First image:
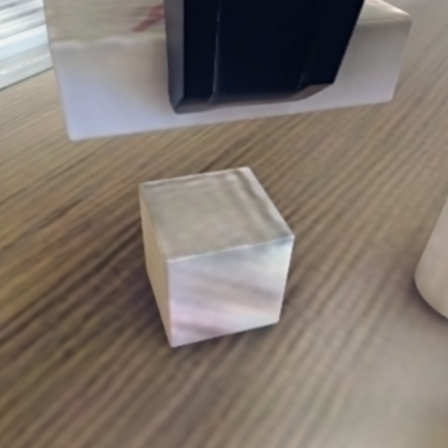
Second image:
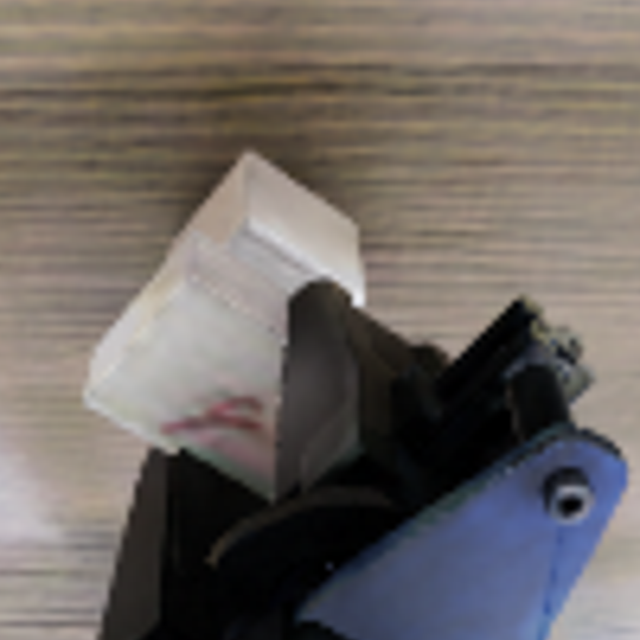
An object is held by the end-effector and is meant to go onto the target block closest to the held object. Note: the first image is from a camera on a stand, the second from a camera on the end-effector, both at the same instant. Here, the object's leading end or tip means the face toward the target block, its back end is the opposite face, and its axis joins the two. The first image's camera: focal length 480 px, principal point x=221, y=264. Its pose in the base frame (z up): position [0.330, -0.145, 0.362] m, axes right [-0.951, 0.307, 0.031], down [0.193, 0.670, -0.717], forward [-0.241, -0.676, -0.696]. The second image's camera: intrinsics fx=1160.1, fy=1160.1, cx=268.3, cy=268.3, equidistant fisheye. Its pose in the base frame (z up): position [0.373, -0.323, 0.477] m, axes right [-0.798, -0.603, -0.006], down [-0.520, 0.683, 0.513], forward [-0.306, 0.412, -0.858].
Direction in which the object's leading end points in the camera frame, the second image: [-0.01, -0.49, 0.87]
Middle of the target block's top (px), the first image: x=212, y=207
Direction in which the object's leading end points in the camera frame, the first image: [-0.02, 0.74, 0.68]
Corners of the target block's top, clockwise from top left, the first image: x=136, y=181, x=249, y=164, x=296, y=235, x=163, y=262
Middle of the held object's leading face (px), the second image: x=287, y=383
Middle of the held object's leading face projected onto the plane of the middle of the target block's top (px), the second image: x=286, y=302

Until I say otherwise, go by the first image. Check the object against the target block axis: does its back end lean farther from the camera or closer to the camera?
Farther

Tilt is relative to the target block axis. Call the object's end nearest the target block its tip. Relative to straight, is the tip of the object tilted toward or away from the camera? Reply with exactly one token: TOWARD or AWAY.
TOWARD
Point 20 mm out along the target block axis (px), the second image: x=260, y=375

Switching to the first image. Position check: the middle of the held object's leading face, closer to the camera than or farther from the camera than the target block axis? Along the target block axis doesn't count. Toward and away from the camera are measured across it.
Farther

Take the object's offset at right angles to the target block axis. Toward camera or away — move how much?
5.1 mm toward the camera.
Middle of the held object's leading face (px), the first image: x=219, y=88
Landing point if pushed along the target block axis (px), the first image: x=216, y=193
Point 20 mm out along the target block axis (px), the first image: x=213, y=125
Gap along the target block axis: 25.1 mm
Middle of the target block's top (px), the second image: x=261, y=311

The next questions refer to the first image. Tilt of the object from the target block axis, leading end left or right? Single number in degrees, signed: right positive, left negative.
0.6

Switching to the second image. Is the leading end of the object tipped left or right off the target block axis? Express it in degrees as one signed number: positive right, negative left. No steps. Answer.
-0.9

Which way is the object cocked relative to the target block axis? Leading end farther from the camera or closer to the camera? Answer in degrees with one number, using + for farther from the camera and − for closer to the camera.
1.4
